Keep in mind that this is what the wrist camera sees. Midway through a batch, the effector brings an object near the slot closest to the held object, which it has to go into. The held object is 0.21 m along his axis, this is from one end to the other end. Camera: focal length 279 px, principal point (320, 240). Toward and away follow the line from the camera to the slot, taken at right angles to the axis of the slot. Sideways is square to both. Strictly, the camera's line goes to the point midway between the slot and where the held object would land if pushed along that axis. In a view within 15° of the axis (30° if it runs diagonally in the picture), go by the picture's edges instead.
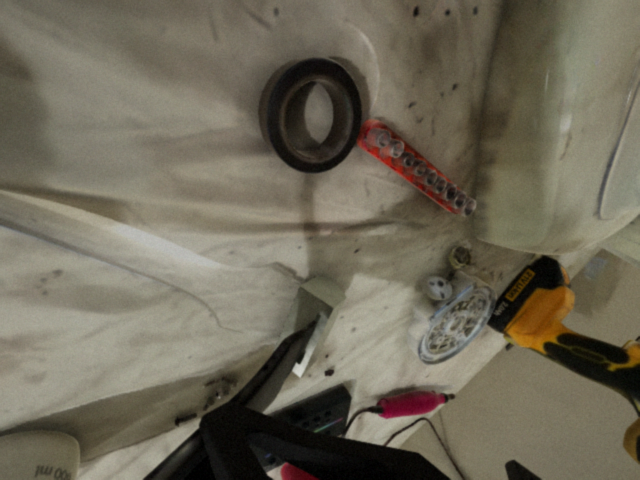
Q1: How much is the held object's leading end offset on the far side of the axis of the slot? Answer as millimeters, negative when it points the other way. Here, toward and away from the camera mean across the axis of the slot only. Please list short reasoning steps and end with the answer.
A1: Leading end at (303, 345), slot at (308, 339)
Gap along the axis ≈ 8.0 mm
Pushed straight in, it lands at (309, 340)
Its miss has a component of 0.4 px closer to the camera
Scale that way ≈ 1.11 px/mm
Offset = 0.4 / 1.11 = 0.4 mm
=> -0.4
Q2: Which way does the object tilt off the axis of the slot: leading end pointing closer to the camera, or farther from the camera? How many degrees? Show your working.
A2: If it were straight, the object would be seen about 42° from end-on
It's seen about 31° from end-on
Its back end leans 42 - 31 = 11° closer to the camera, so its leading end points farther from the camera
=> 11° farther
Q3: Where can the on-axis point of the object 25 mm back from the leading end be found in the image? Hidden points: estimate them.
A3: (286, 361)
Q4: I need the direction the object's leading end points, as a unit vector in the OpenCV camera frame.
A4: [0.33, -0.02, 0.94]
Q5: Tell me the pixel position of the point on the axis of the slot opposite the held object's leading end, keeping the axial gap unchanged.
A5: (302, 345)
